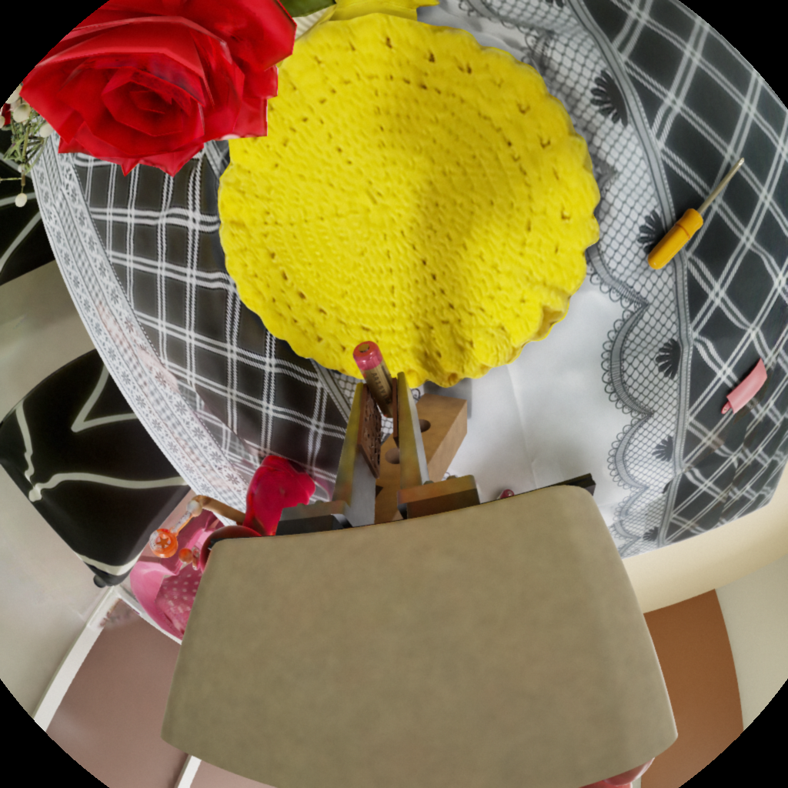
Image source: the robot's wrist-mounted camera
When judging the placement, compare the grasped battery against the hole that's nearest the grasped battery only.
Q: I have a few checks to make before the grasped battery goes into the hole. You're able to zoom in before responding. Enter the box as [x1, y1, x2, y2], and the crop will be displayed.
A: [280, 310, 490, 520]
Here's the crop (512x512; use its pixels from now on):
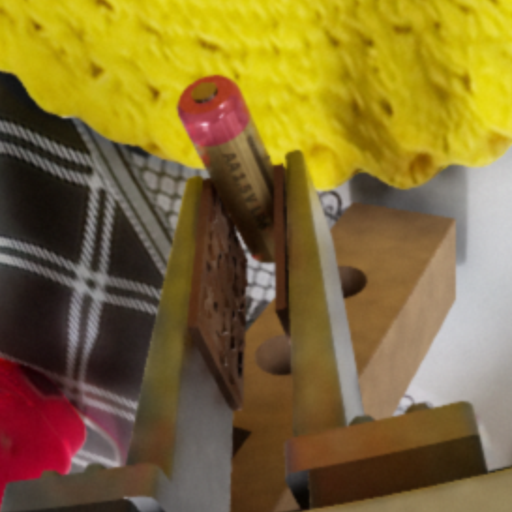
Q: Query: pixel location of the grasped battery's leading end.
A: (275, 242)
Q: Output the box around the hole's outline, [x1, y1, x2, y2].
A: [254, 334, 316, 375]
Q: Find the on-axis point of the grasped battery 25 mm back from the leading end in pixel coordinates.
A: (243, 173)
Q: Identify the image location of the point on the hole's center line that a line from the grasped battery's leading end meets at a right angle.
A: (268, 243)
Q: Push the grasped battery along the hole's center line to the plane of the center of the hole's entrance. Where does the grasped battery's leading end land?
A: (291, 353)
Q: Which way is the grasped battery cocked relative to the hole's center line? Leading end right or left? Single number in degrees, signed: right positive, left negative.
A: 12
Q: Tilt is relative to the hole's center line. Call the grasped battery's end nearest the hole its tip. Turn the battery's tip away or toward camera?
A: toward
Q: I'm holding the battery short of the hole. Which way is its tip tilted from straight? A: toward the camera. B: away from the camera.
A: B
